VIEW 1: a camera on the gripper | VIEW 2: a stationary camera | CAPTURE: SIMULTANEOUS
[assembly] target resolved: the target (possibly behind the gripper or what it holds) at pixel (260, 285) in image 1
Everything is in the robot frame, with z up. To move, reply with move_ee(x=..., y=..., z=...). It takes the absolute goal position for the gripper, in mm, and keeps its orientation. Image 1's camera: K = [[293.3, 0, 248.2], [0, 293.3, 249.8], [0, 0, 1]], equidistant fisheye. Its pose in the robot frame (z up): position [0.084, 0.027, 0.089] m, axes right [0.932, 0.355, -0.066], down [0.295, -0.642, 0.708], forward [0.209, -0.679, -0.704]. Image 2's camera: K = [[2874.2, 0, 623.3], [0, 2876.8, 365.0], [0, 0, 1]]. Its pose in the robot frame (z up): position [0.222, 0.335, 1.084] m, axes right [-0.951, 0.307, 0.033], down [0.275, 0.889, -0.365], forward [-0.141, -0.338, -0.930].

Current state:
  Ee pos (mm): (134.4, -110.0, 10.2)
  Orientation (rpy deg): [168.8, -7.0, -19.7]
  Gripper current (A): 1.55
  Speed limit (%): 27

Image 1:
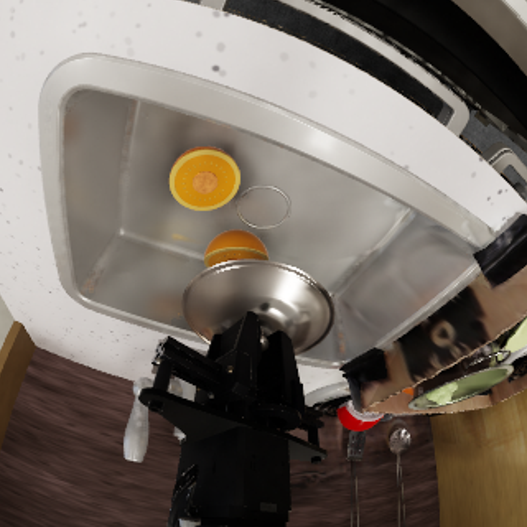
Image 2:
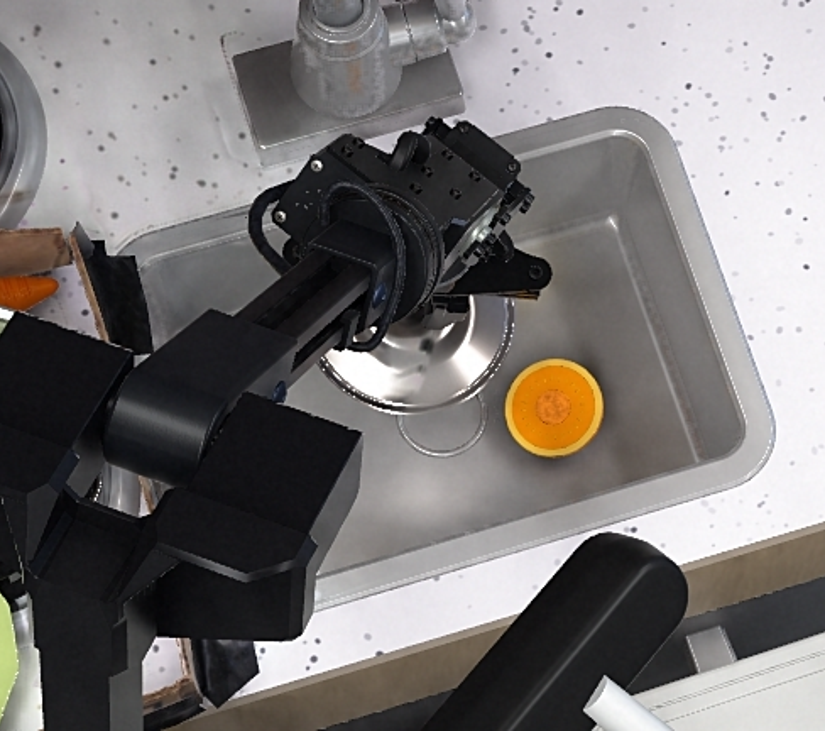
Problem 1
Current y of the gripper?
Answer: -110.0
